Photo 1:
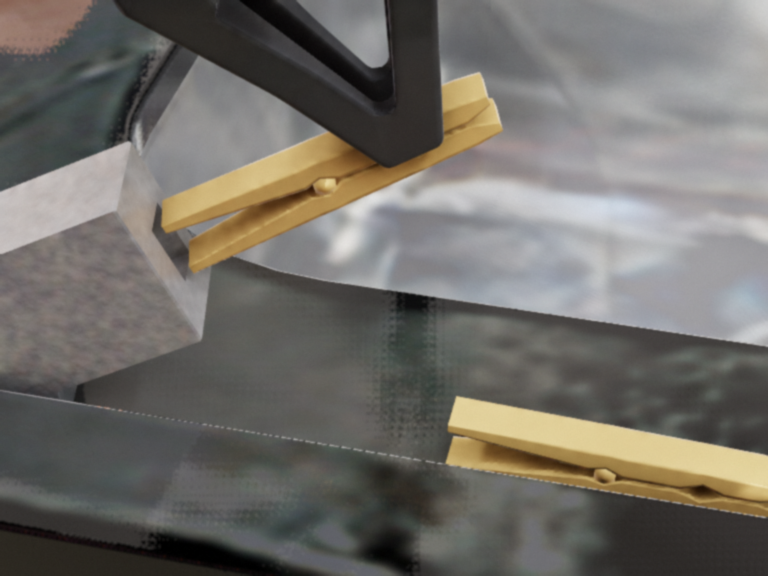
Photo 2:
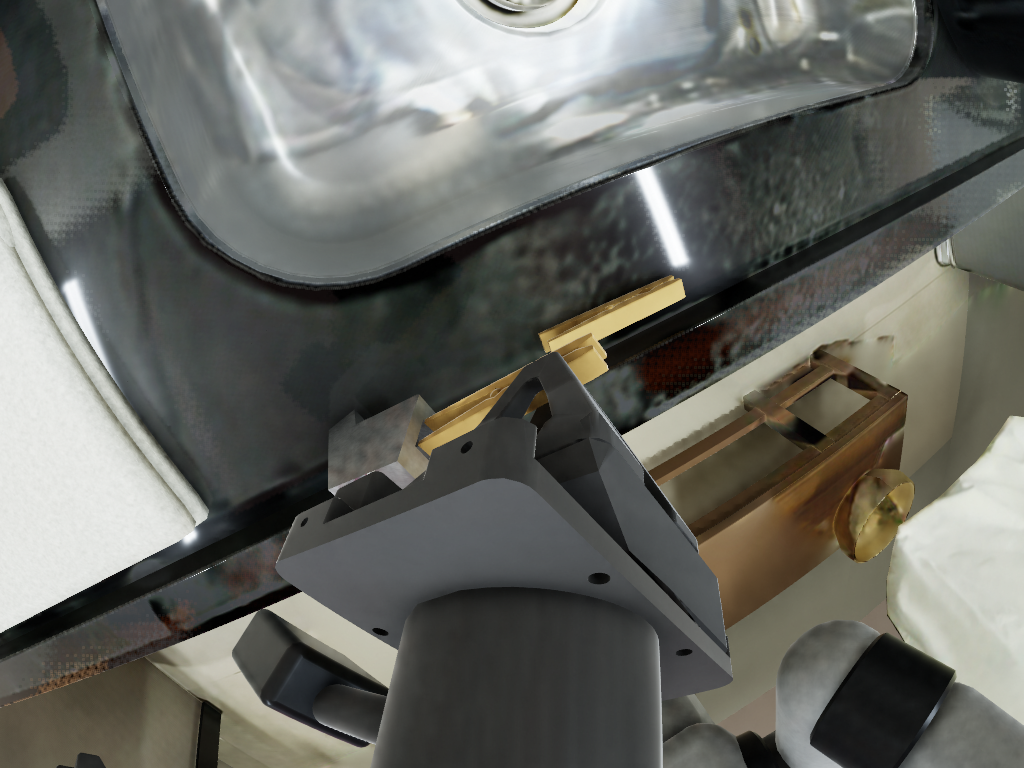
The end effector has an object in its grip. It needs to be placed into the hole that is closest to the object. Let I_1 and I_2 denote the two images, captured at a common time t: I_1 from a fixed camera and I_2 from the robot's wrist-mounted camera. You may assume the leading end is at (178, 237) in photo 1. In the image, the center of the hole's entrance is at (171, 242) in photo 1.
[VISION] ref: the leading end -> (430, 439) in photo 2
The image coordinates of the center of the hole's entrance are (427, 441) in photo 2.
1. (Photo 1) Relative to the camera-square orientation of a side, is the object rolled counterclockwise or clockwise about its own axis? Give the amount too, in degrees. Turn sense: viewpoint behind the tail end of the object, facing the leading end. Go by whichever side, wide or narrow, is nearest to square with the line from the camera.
Counterclockwise, 32°

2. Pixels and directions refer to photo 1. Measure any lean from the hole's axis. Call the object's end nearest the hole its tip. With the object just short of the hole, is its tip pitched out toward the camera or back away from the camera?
Out toward the camera

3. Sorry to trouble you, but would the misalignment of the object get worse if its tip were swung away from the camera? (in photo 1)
No

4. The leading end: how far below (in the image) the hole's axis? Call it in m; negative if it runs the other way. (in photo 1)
-0.001

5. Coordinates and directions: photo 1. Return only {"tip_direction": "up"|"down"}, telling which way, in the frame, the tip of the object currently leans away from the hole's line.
{"tip_direction": "down"}

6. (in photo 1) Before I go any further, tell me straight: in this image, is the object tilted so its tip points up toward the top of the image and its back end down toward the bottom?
No
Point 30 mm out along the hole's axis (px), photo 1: (288, 198)
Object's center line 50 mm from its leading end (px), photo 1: (375, 151)
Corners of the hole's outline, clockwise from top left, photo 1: (157, 202), (190, 252), (185, 282), (151, 231)
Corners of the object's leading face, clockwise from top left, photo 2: (425, 419), (441, 434), (435, 460), (417, 445)
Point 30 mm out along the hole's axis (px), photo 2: (489, 415)
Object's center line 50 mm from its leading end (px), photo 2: (531, 386)
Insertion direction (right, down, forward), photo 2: [-0.85, 0.38, 0.38]
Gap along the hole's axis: 0.002 m
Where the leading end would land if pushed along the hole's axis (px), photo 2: (426, 441)
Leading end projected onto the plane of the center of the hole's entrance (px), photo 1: (170, 239)
